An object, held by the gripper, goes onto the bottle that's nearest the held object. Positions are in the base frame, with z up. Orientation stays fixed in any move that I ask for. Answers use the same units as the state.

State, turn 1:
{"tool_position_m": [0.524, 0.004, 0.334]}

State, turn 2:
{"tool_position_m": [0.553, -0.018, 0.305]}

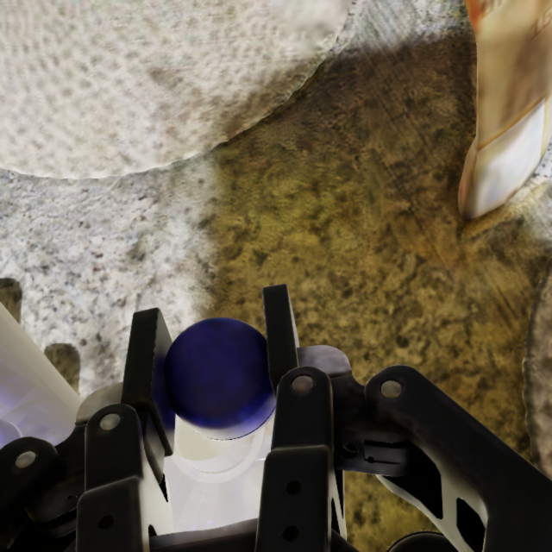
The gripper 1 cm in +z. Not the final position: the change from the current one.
[0.000, 0.000, 0.010]
